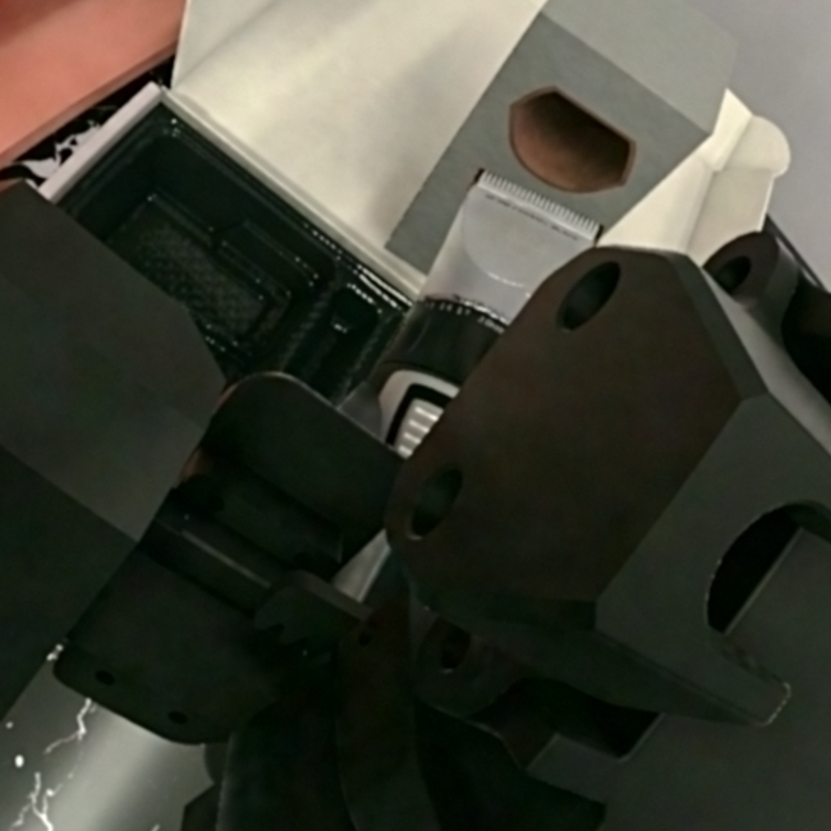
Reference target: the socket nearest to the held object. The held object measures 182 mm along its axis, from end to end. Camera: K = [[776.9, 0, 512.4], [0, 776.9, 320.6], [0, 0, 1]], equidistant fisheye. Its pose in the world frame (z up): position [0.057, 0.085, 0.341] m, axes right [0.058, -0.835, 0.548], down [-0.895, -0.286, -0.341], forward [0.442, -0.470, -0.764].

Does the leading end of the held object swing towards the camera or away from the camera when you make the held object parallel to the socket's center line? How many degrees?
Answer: away, 3 degrees
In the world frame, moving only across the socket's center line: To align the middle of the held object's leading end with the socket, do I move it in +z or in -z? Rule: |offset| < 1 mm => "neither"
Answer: -z
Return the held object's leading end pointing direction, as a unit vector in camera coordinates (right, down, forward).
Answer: [0.36, -0.77, 0.53]
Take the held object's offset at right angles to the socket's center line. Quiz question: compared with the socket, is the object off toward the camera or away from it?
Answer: Toward it
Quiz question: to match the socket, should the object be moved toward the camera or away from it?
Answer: Away from it
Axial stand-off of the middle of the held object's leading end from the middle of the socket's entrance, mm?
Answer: 32 mm
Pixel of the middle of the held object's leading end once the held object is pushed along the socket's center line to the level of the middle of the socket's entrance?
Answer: (574, 135)
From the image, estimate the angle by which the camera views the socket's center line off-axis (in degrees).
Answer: 41 degrees
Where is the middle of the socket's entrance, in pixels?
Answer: (568, 144)
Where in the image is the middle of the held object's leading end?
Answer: (543, 195)
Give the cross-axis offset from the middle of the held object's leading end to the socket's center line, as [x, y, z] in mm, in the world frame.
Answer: [-0.4, -1.0, -4.5]
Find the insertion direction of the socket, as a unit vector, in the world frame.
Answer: [0.93, -0.36, 0.00]
